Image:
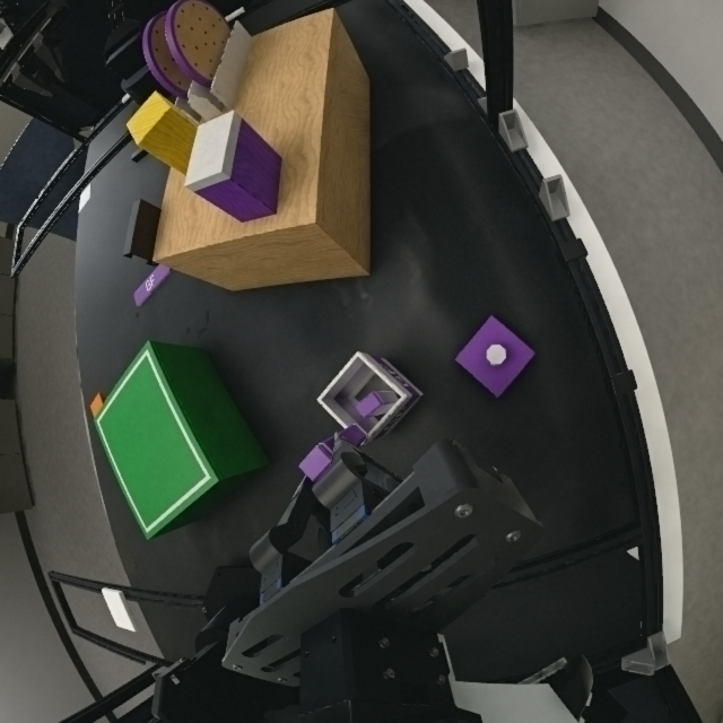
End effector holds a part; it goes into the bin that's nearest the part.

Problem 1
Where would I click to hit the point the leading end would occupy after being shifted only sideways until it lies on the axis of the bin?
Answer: (353, 399)

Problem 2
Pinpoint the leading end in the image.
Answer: (354, 437)

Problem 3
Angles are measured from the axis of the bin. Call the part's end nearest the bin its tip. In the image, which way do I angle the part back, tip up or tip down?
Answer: Tip down

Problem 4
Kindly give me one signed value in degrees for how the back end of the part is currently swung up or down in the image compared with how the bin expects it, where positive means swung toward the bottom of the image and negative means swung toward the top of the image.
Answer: +5.6°

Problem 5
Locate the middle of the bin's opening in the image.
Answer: (359, 398)

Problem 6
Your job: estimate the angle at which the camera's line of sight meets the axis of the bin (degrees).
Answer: 18.7

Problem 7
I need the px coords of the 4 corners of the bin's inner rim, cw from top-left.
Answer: (357, 356), (401, 396), (361, 440), (320, 399)

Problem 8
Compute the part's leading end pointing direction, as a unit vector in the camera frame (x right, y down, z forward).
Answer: [0.31, -0.03, 0.95]

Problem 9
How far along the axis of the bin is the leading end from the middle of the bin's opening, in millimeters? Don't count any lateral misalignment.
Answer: Unclear from this far: probably 0 to 22 mm. A closer look would settle it.
